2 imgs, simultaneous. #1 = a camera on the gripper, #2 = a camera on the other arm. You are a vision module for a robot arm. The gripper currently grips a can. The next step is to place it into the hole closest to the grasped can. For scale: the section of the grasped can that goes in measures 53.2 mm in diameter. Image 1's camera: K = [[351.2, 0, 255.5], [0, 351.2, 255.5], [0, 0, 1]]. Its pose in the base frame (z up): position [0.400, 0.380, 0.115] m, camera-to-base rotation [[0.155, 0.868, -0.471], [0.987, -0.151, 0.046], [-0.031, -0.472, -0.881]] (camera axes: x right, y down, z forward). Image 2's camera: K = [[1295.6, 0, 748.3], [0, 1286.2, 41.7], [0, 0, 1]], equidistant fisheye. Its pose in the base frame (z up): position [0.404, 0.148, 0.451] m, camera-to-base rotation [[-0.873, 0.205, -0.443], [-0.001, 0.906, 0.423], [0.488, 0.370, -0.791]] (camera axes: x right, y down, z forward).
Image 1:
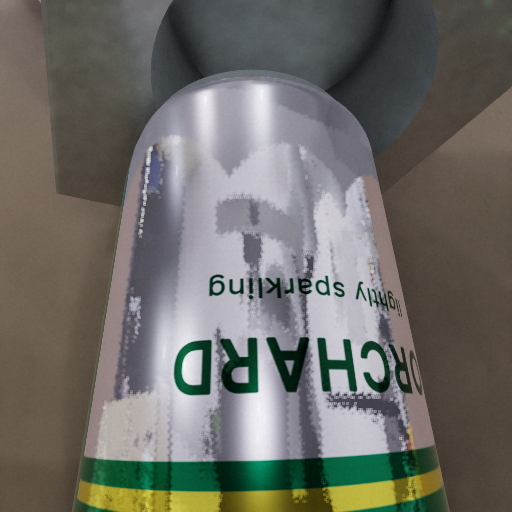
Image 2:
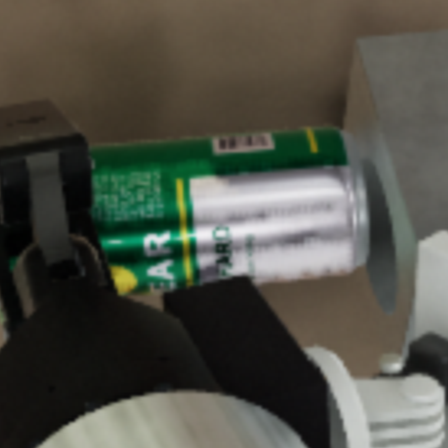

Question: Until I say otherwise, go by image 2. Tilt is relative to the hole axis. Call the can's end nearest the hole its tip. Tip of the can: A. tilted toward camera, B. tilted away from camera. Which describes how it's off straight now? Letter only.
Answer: A

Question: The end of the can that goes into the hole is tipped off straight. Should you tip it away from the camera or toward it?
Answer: away

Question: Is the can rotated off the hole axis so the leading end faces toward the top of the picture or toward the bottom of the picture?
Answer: Down

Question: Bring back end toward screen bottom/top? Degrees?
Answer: Toward screen bottom, 2°

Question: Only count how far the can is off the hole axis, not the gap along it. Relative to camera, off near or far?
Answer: Far

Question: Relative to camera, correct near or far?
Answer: Near
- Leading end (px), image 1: (250, 158)
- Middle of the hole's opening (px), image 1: (290, 101)
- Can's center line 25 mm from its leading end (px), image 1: (253, 253)
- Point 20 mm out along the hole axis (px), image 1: (299, 174)
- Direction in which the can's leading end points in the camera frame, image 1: [-0.03, -0.91, 0.42]
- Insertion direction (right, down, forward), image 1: [-0.03, -0.88, 0.47]
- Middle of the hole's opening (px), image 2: (375, 235)
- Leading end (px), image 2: (356, 198)
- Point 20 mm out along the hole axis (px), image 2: (320, 243)
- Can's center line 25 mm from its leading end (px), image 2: (288, 204)
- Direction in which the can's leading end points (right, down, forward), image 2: [0.89, -0.06, 0.45]
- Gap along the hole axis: 3.6 mm
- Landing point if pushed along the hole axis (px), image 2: (366, 196)
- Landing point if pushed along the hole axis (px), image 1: (250, 147)

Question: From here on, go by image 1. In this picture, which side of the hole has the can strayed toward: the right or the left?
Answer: It has strayed toward the left.

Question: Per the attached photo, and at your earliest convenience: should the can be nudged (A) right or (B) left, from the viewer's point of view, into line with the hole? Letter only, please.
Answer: A
